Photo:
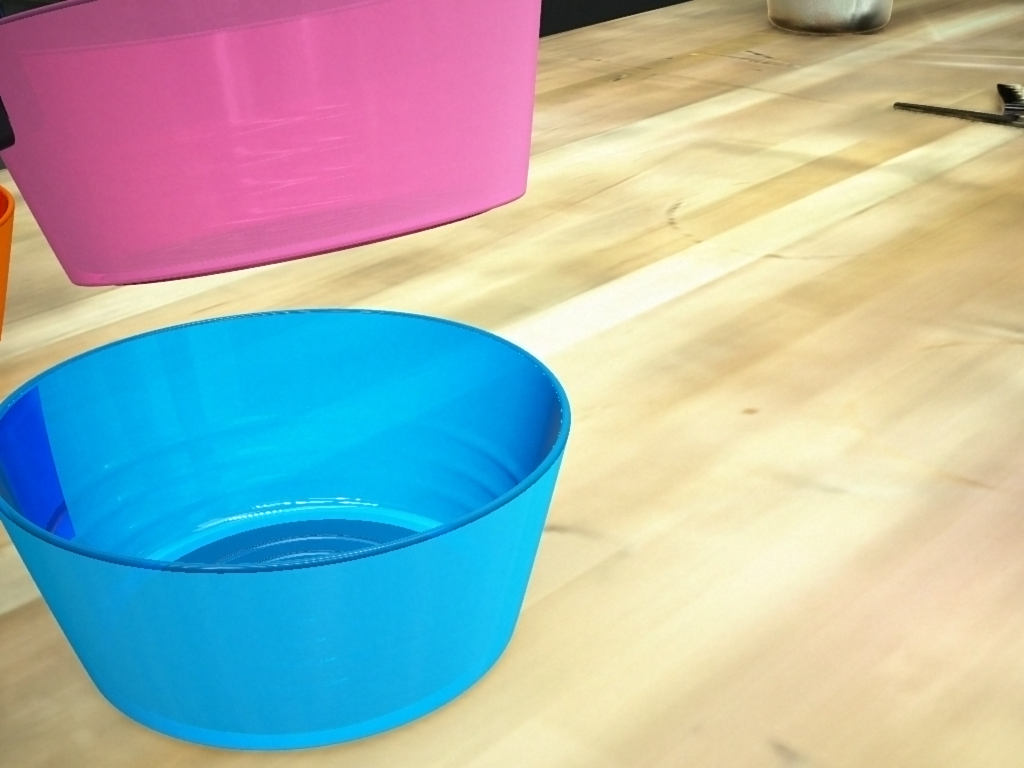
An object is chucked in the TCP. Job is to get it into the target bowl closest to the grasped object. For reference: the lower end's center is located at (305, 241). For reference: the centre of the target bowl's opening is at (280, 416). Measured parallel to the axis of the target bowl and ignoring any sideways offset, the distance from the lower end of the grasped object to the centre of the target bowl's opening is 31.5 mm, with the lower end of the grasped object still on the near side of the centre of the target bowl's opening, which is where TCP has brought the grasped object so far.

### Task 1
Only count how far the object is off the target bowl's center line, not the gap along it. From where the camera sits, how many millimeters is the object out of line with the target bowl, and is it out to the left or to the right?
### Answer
9 mm, to the right
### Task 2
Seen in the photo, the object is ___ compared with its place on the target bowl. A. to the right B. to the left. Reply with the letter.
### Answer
A
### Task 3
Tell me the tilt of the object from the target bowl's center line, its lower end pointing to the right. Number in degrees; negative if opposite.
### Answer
7
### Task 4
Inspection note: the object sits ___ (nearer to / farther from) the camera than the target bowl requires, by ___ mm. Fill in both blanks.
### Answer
Farther from, 17 mm
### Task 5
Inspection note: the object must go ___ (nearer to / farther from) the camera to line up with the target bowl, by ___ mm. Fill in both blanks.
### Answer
Nearer to, 17 mm
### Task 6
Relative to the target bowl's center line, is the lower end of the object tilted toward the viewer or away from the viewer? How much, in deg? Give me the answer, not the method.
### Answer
14° toward
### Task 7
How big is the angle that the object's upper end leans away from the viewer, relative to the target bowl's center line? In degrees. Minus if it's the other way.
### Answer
14
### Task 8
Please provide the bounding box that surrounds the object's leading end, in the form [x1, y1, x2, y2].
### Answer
[76, 196, 525, 293]
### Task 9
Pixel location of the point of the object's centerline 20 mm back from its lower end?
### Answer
(284, 145)
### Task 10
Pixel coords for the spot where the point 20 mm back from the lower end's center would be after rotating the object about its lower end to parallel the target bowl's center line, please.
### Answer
(296, 147)
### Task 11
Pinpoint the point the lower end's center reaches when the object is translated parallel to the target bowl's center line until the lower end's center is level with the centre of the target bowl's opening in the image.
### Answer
(317, 379)
